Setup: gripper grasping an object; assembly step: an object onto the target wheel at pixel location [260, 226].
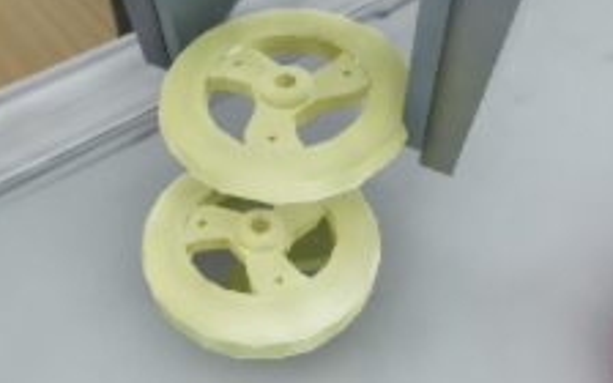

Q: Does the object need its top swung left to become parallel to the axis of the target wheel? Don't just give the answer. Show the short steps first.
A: Bottom at [287, 112]
10 mm back along its center line: [282, 46]
If it were straight, that would be at [287, 42]
The difference has a component of 4.7 px left
At about 9.01 px/mm, that's 4.7 / 9.01 = 0.5 mm
Its top leans asin(0.5 / 10) = 3° that way, so its bottom points right
=> no

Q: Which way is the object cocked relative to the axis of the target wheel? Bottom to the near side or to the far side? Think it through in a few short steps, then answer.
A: If it were straight, the object would be seen about 50° from end-on
It's seen about 46° from end-on
Its top leans 50 - 46 = 4° to the near side, so its bottom points to the far side
=> far side

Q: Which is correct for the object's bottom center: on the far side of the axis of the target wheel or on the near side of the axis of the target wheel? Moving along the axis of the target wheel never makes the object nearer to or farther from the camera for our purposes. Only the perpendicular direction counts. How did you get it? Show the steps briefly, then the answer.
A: Bottom at [287, 112], target wheel at [260, 226]
Gap along the axis ≈ 10.9 mm
Pushed straight on, it lands at [286, 175]
Its miss has a component of 50.7 px to the far side
Scale that way ≈ 5.61 px/mm
Offset = 50.7 / 5.61 = 9.0 mm
=> far side
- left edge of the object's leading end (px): [165, 119]
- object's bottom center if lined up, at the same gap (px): [258, 164]
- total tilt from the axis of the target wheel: 5 degrees
